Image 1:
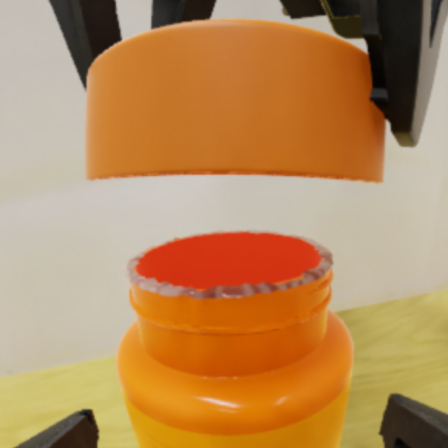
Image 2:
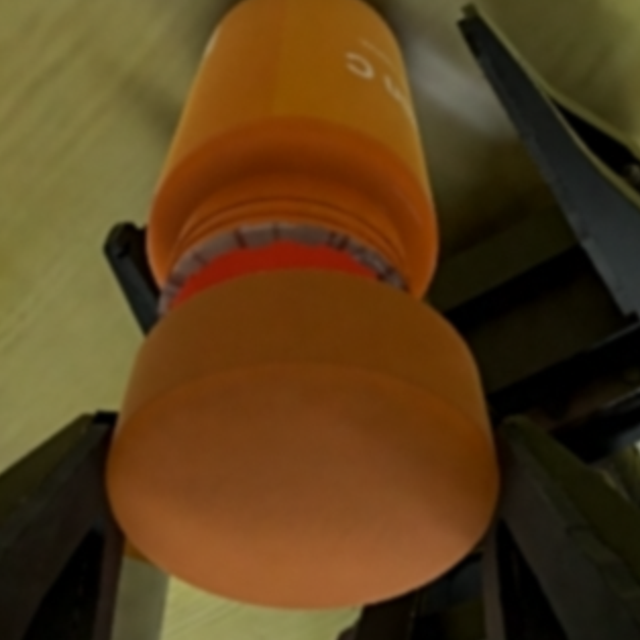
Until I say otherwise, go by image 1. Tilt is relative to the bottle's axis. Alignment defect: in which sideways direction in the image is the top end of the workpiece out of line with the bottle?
Right

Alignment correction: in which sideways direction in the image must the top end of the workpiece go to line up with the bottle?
Left

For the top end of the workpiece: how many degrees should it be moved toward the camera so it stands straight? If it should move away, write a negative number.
+4°

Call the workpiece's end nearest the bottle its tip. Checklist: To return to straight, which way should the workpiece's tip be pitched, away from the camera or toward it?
The tip should be pitched 4° away from the camera.

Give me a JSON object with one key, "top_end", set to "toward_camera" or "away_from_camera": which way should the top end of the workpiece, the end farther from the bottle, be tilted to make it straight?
{"top_end": "toward_camera"}

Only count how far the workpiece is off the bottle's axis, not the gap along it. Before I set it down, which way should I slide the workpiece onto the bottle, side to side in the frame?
Left

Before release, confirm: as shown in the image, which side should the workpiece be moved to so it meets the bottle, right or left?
Left

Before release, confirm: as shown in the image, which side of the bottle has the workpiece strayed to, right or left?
Right

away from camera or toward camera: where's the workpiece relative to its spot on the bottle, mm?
toward camera, 3.2 mm

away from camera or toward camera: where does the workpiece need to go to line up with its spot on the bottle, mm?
away from camera, 3.2 mm

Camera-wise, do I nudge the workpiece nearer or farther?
farther
